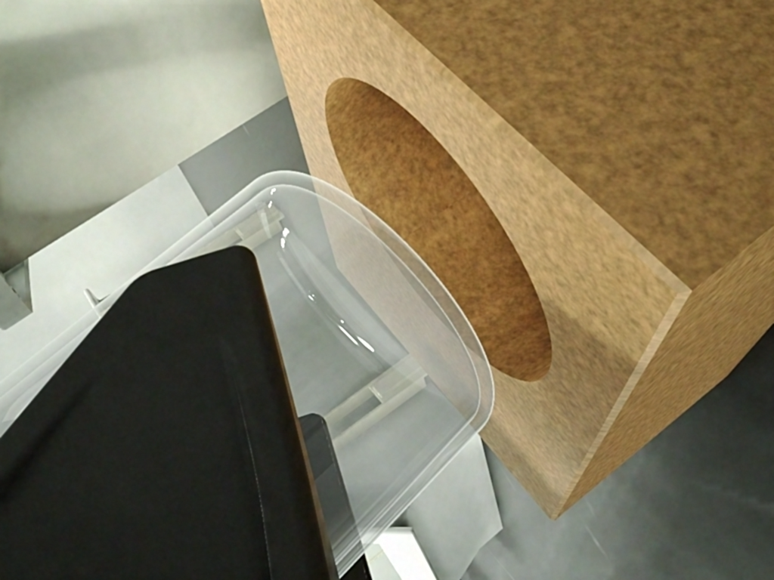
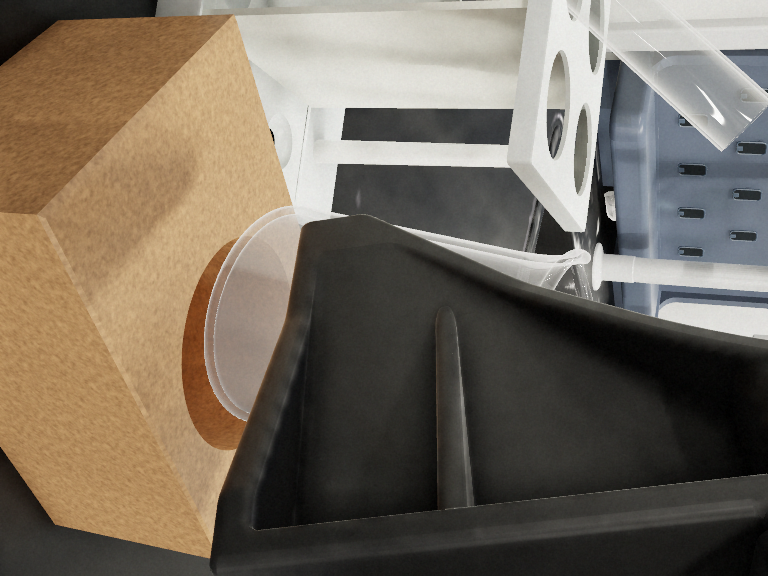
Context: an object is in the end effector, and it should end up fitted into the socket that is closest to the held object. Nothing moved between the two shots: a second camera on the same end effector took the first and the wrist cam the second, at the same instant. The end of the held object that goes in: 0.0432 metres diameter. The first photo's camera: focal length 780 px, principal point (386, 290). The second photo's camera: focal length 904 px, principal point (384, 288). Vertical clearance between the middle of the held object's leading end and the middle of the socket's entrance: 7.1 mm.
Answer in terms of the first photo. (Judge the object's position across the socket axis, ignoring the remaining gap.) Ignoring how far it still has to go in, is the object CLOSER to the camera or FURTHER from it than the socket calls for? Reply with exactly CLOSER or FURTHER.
FURTHER
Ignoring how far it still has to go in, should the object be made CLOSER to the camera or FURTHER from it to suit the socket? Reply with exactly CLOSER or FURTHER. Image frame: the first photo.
CLOSER
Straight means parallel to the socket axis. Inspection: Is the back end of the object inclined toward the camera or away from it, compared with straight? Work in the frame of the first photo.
The back end is inclined 6° toward the camera.
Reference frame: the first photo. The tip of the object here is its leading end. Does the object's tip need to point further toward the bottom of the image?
Yes
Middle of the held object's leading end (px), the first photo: (381, 292)
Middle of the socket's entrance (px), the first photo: (428, 237)
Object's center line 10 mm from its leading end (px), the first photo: (327, 342)
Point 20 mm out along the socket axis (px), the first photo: (296, 330)
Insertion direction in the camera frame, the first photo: [0.80, -0.57, 0.22]
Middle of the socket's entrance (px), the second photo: (243, 342)
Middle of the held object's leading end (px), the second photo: (266, 310)
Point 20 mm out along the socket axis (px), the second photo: (331, 353)
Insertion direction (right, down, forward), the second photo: [-0.93, -0.08, 0.36]
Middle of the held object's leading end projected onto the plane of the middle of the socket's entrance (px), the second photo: (234, 307)
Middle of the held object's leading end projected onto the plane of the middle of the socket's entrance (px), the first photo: (423, 262)
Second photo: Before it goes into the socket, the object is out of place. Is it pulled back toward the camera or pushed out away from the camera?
Pulled back
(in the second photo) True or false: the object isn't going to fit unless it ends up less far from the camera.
False
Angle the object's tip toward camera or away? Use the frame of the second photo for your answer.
toward
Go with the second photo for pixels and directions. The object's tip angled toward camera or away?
away
